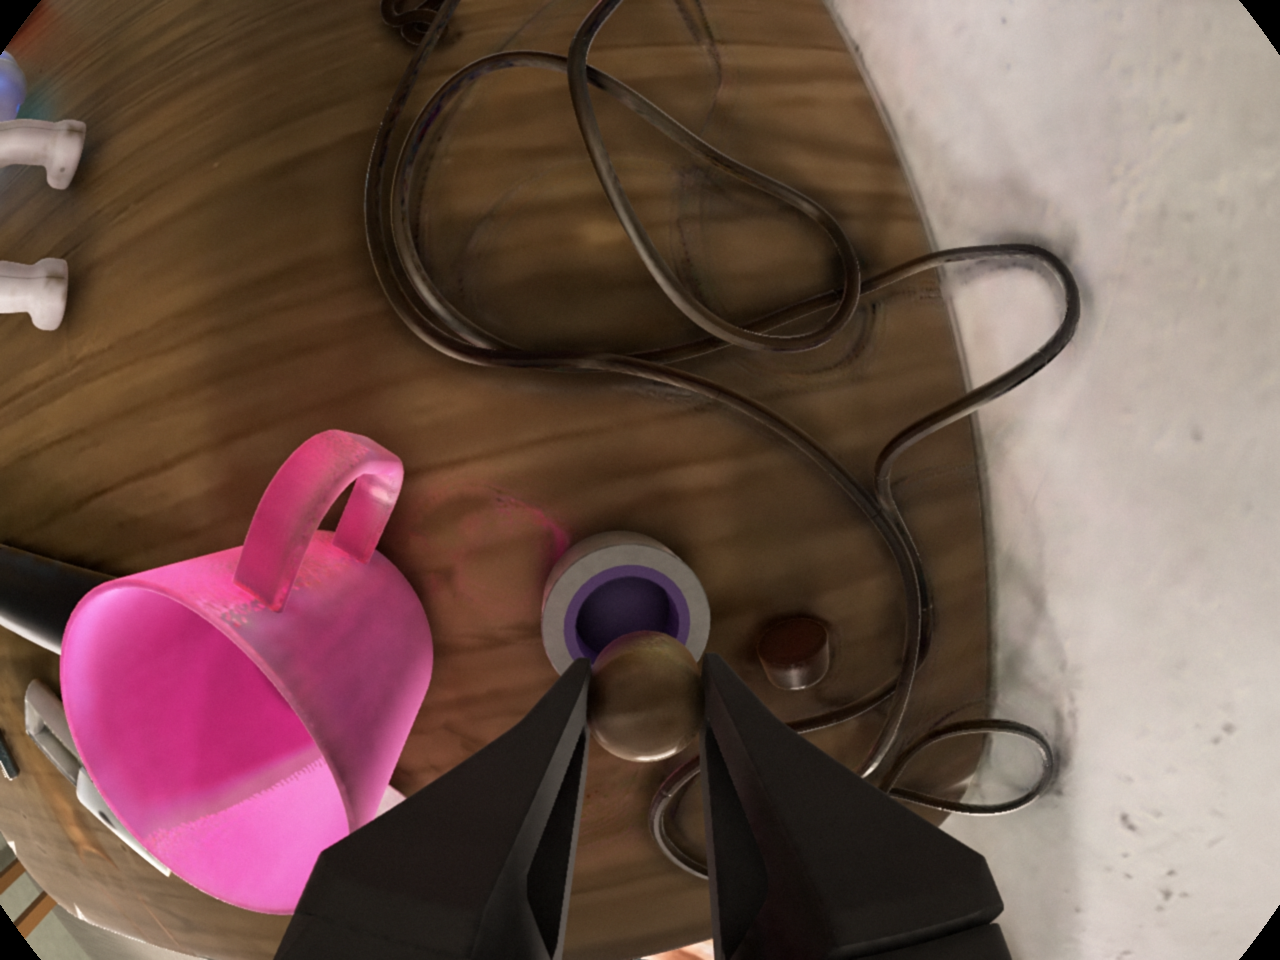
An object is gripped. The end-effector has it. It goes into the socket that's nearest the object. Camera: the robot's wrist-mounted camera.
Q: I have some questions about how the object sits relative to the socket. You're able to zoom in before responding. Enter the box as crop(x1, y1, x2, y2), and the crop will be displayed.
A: crop(460, 520, 770, 830)
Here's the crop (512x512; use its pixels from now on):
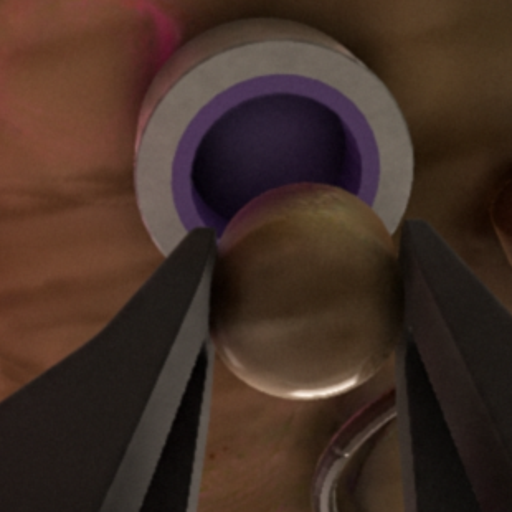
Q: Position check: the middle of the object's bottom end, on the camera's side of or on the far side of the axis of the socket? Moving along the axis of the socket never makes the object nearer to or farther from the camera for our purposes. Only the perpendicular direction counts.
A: Far side
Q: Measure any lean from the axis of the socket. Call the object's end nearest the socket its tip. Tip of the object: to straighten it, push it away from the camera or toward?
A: Toward
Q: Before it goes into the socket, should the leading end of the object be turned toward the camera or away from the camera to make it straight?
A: toward
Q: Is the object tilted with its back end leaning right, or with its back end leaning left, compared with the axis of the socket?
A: Left
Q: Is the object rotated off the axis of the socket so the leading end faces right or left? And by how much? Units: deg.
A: Right, 6 deg
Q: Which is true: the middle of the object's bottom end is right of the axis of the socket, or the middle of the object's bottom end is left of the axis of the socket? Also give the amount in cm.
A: Left, 0.1 cm
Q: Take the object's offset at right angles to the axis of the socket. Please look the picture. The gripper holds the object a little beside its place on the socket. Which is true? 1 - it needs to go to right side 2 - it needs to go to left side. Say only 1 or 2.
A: 1
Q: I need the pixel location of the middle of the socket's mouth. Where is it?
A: [277, 177]
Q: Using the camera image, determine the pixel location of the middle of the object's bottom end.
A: [305, 267]
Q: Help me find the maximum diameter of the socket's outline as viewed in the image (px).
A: 174 px
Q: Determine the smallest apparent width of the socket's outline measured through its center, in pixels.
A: 160 px
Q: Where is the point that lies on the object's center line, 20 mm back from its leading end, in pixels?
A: [305, 315]
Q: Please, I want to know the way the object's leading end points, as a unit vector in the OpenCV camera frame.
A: [0.01, 0.08, 1.00]
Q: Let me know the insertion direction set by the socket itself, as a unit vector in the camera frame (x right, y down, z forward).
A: [-0.15, -0.06, 0.99]
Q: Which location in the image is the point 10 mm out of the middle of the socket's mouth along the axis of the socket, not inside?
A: [284, 196]
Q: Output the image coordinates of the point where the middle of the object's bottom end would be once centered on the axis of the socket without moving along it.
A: [307, 251]
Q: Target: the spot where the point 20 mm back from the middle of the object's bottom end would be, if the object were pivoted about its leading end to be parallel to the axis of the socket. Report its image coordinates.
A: [331, 333]
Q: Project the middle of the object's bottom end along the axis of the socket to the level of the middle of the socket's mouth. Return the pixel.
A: [274, 190]
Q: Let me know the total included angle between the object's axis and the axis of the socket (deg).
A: 12 deg
